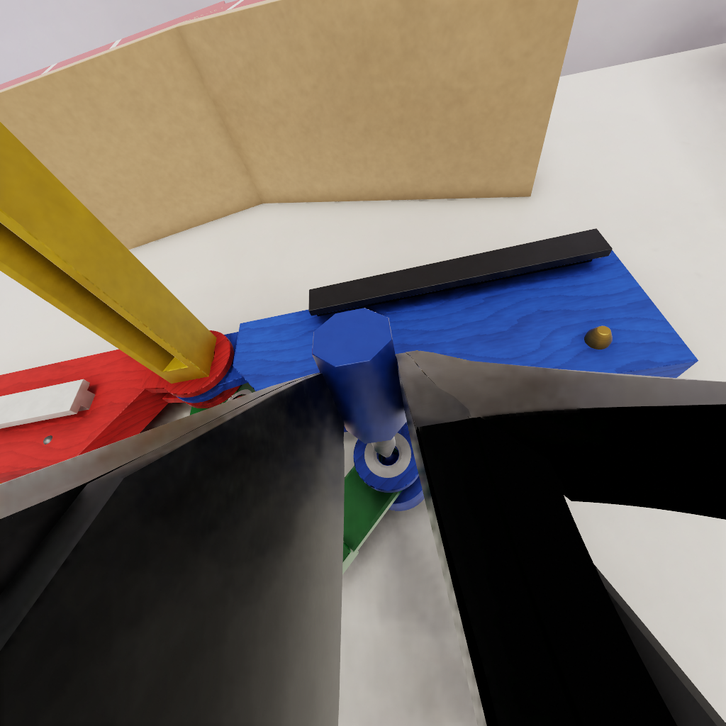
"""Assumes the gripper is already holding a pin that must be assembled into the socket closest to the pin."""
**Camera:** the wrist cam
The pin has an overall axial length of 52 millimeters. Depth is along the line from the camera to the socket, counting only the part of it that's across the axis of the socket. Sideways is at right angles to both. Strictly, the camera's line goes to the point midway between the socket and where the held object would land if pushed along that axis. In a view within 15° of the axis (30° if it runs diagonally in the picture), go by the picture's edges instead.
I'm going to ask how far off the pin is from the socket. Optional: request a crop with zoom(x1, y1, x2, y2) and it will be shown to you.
zoom(330, 370, 440, 480)
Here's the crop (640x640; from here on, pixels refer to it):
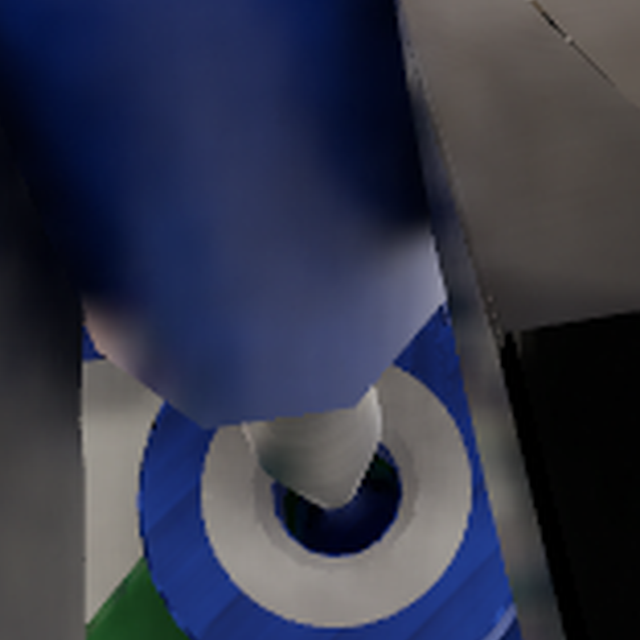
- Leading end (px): (333, 489)
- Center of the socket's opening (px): (334, 485)
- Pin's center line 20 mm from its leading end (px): (274, 295)
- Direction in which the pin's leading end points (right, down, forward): [0.19, 0.66, 0.72]
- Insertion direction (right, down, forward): [0.20, 0.52, 0.83]
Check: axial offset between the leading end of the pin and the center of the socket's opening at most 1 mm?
No
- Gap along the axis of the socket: 7 mm
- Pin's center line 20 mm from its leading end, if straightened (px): (273, 365)
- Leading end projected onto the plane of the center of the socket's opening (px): (349, 522)
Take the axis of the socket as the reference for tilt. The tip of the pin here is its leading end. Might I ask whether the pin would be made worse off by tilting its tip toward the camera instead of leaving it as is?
Yes
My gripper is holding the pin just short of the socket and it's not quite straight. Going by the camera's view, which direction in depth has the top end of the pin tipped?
Away from the camera
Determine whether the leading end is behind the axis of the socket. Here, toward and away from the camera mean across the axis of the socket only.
No
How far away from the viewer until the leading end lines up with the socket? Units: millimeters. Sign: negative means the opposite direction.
2
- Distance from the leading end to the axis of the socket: 2 mm
